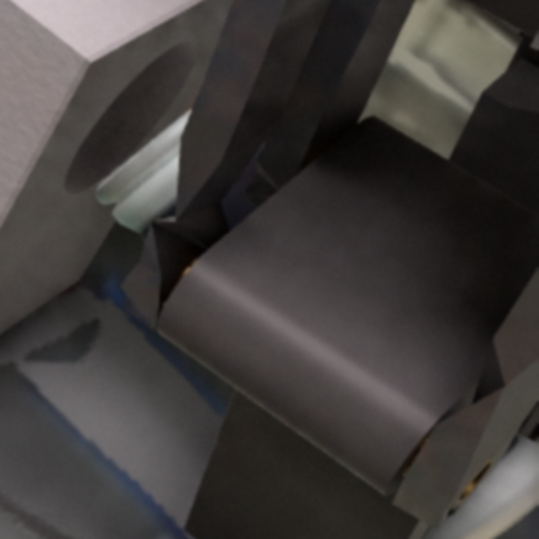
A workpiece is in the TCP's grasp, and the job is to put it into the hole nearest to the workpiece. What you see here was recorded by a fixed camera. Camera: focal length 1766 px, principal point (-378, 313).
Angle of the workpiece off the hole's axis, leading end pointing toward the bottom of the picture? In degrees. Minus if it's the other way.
-11
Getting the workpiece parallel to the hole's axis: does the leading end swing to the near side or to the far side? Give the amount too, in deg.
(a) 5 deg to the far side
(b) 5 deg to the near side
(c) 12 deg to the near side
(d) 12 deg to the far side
d
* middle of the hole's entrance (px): (131, 119)
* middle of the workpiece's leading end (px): (157, 138)
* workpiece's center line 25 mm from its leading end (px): (296, 297)
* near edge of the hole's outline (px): (111, 103)
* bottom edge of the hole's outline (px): (67, 193)
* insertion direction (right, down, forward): [-0.66, -0.65, 0.38]
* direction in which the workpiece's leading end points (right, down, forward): [-0.62, -0.77, 0.14]
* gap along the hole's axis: 4.1 mm
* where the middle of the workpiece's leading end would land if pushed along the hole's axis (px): (131, 118)
